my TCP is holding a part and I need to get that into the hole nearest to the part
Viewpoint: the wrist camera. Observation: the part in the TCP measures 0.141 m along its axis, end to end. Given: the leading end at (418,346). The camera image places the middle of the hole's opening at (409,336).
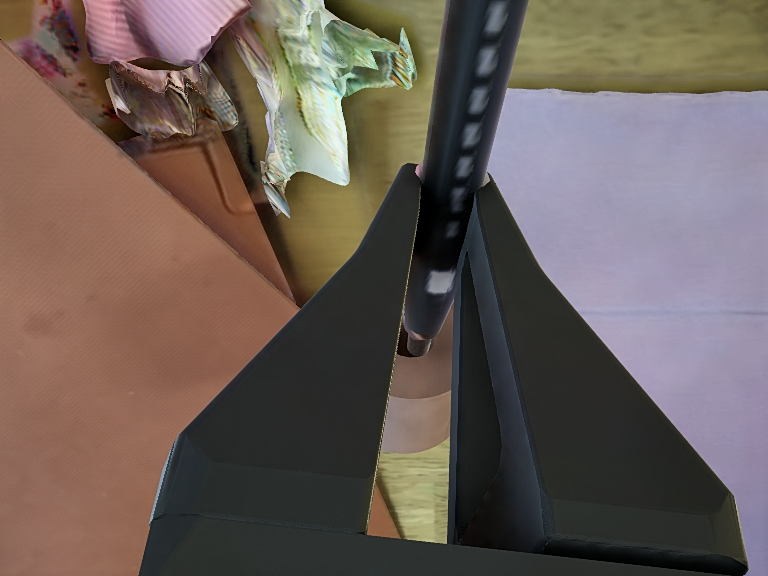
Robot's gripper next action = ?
Tilt the part's tail end 8 deg away from the viewer, pivoting on its leading end. Shift the part 2.6 mm to the left and 6.1 mm away from the viewer. Then guide it straight in.
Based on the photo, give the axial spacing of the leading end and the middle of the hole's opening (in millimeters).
4.9
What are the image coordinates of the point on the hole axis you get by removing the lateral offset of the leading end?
(411,325)
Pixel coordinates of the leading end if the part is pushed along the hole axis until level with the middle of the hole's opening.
(416,357)
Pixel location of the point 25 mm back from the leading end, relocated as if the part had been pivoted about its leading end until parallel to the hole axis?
(428,282)
